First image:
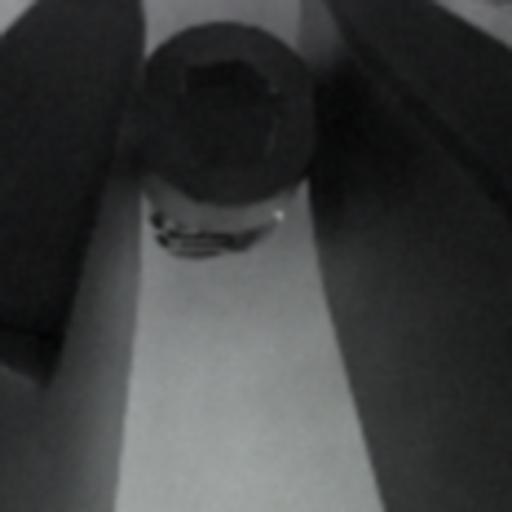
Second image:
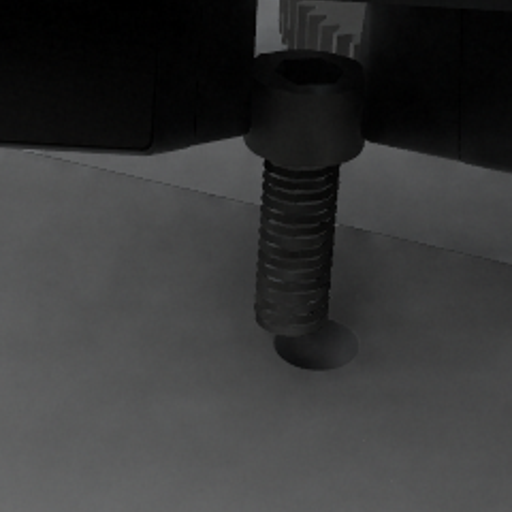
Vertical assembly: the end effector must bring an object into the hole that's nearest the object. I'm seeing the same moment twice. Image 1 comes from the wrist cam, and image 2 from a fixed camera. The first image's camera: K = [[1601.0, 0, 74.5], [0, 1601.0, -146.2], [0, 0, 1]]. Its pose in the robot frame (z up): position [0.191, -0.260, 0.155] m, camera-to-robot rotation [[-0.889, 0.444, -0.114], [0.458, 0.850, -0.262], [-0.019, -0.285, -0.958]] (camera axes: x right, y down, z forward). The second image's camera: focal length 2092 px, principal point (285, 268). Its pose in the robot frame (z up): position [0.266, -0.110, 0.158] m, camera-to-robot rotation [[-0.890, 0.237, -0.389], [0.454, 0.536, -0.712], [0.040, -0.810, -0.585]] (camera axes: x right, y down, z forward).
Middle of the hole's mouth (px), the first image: (228, 194)
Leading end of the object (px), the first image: (195, 211)
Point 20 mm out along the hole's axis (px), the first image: (249, 170)
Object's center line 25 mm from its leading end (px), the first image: (223, 125)
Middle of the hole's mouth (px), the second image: (316, 342)
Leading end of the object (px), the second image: (290, 318)
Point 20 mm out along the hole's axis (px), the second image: (326, 188)
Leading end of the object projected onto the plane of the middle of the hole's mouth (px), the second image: (288, 351)
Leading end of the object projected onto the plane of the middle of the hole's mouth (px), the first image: (192, 214)

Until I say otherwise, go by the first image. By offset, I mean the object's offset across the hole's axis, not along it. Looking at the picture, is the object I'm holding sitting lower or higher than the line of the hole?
lower

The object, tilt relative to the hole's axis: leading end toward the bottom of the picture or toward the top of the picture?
Down

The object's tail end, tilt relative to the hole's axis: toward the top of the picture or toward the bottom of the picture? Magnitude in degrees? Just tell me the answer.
Up, 9°

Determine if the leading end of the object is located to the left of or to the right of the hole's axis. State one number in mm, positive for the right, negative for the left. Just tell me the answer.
-3.0

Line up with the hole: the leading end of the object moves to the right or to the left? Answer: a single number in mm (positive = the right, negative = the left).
+3.0

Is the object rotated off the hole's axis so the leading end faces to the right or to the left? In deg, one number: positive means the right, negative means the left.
-1
